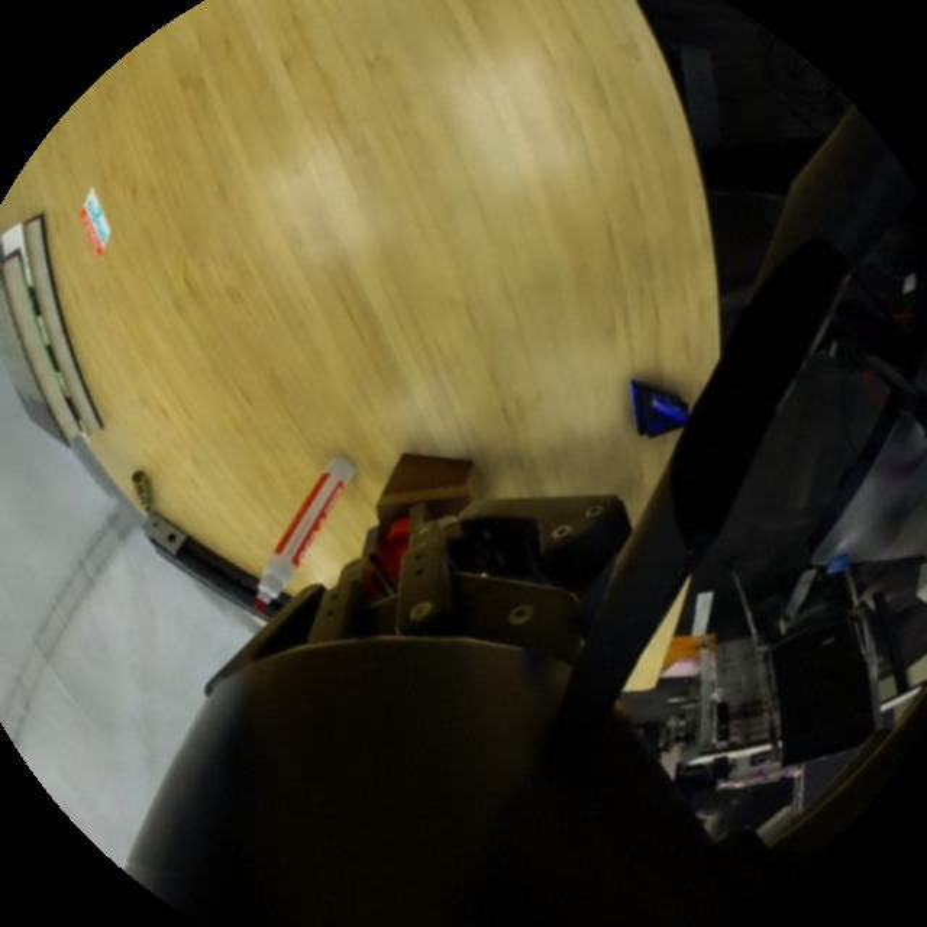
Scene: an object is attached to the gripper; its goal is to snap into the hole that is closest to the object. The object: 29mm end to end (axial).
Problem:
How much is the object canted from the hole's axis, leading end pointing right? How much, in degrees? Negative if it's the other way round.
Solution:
-3

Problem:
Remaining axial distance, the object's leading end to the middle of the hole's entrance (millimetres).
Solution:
1.2 mm

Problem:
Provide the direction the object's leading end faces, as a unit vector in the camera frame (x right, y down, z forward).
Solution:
[-0.15, -0.19, 0.97]

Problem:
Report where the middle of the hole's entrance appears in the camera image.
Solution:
(407,531)

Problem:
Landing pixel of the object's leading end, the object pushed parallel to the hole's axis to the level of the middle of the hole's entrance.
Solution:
(406,531)

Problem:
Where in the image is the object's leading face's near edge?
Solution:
(408,517)

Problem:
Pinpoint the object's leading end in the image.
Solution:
(406,532)

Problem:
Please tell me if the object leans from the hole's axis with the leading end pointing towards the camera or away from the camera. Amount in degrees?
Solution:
0°

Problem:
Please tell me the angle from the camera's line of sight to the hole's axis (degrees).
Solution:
21
